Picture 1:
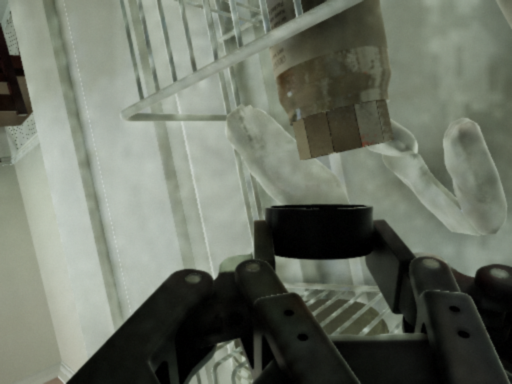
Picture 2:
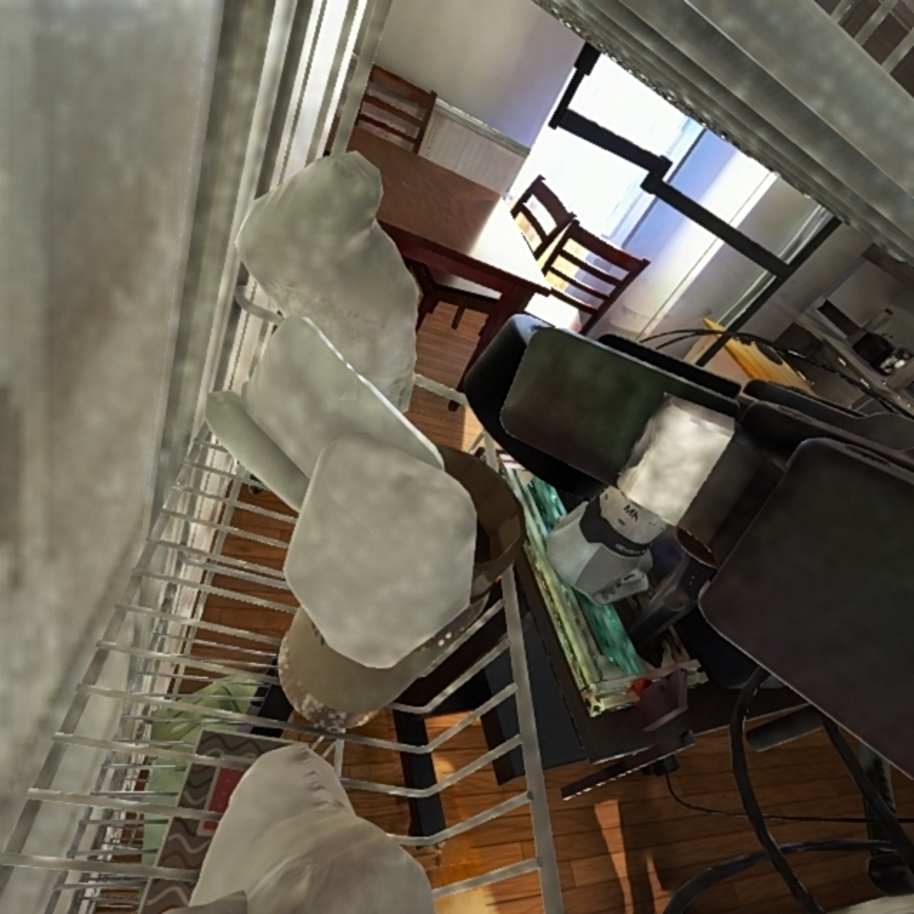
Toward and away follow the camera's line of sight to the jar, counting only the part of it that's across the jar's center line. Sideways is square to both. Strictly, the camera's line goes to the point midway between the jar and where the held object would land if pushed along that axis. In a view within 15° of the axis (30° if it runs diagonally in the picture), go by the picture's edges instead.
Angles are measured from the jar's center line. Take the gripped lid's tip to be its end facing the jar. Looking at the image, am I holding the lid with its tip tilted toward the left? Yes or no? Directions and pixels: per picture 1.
No
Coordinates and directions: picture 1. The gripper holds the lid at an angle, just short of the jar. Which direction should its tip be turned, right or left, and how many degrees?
Left, 10 degrees
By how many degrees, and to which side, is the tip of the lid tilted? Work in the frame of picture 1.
10° to the right
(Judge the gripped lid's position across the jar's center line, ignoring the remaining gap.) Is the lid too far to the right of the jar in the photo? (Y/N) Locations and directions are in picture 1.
N
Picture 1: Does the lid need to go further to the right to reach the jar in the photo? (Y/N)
Y
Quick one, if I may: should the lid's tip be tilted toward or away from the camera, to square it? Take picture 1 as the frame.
Toward
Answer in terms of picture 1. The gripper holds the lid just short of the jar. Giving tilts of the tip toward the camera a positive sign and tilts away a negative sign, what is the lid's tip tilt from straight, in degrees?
-5°
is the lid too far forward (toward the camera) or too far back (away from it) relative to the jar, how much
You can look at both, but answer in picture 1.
too far forward, 3.8 mm
